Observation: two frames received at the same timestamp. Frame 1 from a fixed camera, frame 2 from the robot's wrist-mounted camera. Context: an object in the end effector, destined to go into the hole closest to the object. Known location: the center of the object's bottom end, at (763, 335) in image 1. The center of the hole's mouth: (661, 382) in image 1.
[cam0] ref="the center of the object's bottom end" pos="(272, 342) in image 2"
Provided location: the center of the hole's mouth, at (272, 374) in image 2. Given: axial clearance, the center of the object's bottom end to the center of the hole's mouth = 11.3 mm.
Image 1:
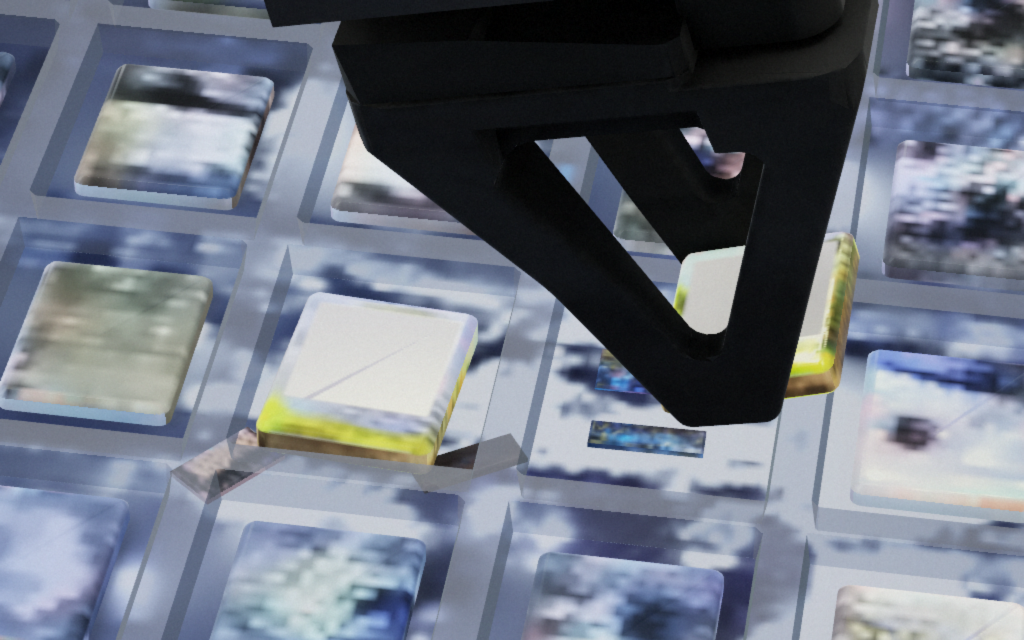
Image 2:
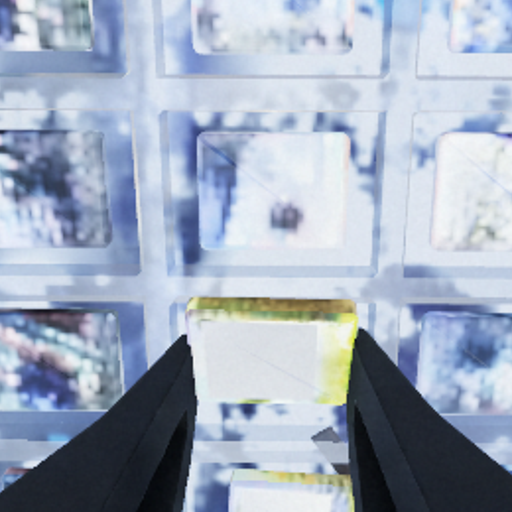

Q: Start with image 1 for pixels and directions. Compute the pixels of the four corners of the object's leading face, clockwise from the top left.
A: (691, 278), (862, 254), (840, 395), (662, 418)
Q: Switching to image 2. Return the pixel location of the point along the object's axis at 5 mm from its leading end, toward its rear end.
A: (271, 362)
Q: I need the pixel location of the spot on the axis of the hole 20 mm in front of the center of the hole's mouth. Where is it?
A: (269, 433)
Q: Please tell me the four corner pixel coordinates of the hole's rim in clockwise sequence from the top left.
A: (168, 301), (376, 303), (368, 442), (175, 441)
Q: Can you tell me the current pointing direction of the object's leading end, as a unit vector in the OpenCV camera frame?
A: [0.02, -0.54, 0.84]
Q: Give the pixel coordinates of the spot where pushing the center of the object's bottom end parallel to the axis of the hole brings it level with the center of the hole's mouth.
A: (273, 317)
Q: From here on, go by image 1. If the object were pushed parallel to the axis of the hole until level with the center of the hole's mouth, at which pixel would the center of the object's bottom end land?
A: (760, 394)
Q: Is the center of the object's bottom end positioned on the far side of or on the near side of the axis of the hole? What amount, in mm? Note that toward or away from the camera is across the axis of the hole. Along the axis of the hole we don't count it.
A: 1 mm to the near side
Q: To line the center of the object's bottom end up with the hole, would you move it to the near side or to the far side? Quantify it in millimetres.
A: 1 mm to the far side
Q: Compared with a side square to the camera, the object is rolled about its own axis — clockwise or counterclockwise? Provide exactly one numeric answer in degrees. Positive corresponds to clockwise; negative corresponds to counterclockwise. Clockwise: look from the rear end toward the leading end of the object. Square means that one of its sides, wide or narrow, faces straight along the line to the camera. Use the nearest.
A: 18.0
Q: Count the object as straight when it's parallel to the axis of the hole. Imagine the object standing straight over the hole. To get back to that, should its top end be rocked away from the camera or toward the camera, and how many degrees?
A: Toward the camera, 2.3 degrees.
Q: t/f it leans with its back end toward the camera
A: false
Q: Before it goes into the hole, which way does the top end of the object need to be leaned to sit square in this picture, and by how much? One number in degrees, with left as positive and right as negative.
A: -17.7°
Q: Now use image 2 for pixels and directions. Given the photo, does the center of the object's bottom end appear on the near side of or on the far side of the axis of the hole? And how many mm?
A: 15 mm to the near side
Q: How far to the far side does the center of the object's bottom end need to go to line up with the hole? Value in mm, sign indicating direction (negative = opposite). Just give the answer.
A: 15
